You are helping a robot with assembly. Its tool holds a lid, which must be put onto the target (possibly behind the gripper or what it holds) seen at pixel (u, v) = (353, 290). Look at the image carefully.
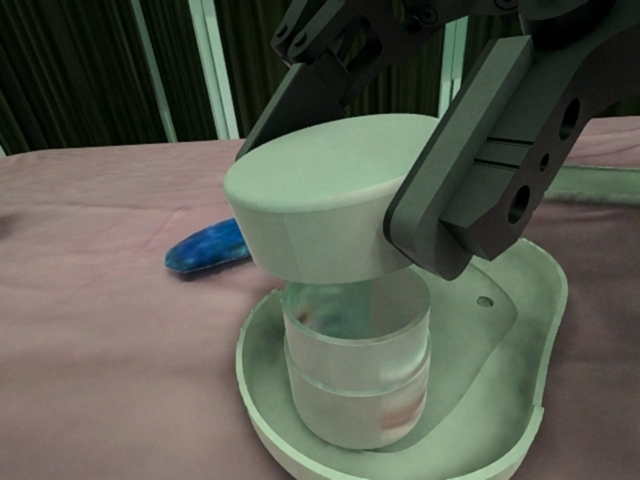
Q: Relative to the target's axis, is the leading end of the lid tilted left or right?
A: right
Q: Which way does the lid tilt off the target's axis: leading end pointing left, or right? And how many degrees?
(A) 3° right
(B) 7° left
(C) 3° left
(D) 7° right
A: D
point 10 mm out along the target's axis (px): (352, 262)
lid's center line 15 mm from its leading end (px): (337, 163)
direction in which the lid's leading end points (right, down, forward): [0.21, 0.82, 0.53]
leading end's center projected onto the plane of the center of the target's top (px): (350, 293)
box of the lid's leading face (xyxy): [248, 173, 459, 285]
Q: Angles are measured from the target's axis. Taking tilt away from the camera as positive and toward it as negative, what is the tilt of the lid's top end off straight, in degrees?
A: -5°
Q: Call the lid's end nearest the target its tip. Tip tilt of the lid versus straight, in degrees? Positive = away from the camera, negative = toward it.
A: +5°
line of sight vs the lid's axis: 61°
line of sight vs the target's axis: 53°
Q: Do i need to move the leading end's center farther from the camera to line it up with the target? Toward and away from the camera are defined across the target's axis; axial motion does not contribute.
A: yes
